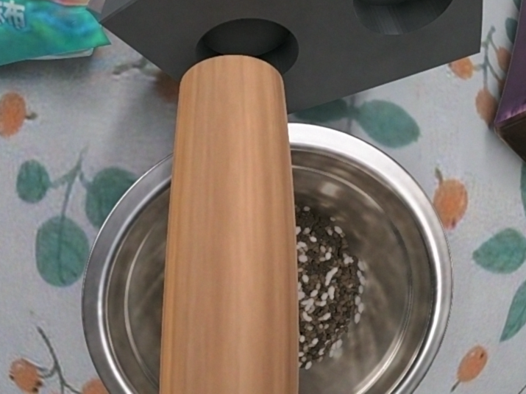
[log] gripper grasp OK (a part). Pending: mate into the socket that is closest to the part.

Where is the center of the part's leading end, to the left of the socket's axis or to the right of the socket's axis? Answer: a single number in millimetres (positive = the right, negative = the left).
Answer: -4.4

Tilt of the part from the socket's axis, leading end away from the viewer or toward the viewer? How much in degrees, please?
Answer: 0.0°

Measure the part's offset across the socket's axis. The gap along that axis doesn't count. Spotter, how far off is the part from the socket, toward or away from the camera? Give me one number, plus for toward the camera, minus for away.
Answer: -1.0 mm

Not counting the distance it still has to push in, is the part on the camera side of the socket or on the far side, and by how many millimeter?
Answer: On the far side, 1.0 mm.

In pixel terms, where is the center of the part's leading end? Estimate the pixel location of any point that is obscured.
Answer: x=231, y=85

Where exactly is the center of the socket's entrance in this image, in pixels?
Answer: x=247, y=55

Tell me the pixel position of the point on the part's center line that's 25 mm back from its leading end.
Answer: x=232, y=179

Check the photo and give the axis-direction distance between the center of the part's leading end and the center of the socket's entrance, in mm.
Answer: 8.9

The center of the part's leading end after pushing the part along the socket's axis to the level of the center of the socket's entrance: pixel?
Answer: x=231, y=58

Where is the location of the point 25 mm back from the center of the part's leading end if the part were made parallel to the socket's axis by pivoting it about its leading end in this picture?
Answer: x=233, y=179

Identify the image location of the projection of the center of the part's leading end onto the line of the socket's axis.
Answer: x=249, y=82
